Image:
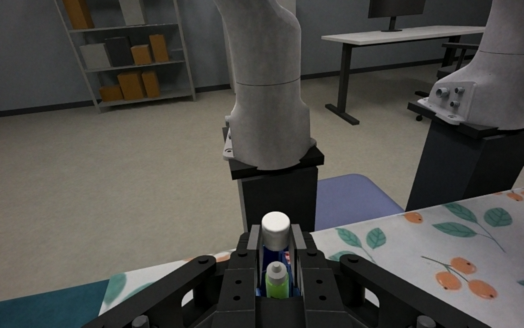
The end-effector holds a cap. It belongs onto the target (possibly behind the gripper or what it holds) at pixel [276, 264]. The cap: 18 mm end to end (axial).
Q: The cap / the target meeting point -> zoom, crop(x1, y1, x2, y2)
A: crop(240, 200, 340, 300)
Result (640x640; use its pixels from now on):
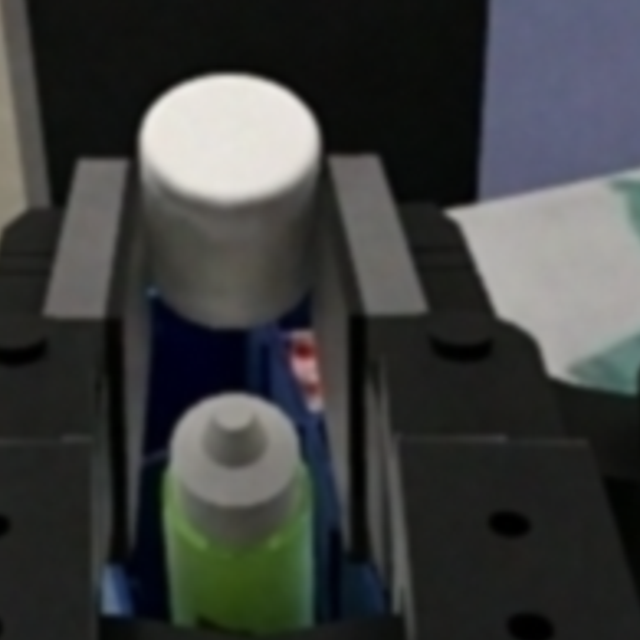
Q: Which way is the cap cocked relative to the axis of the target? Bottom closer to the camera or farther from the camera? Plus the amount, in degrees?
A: farther, 1°
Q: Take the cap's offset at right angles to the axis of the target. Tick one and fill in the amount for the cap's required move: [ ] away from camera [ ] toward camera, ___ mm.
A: Away from camera, 3.7 mm
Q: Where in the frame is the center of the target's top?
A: [233, 413]
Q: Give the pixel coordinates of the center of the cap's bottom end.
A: [230, 260]
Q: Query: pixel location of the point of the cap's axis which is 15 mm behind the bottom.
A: [229, 156]
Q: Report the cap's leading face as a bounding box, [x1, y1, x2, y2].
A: [145, 197, 315, 329]
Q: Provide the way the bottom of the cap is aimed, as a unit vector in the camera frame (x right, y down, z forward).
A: [0.04, 0.85, 0.52]
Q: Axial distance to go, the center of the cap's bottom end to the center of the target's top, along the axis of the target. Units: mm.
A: 29.0 mm
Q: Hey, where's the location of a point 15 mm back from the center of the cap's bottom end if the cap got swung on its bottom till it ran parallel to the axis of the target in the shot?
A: [225, 154]
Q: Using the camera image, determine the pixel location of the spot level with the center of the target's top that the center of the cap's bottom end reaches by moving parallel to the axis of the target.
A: [239, 440]
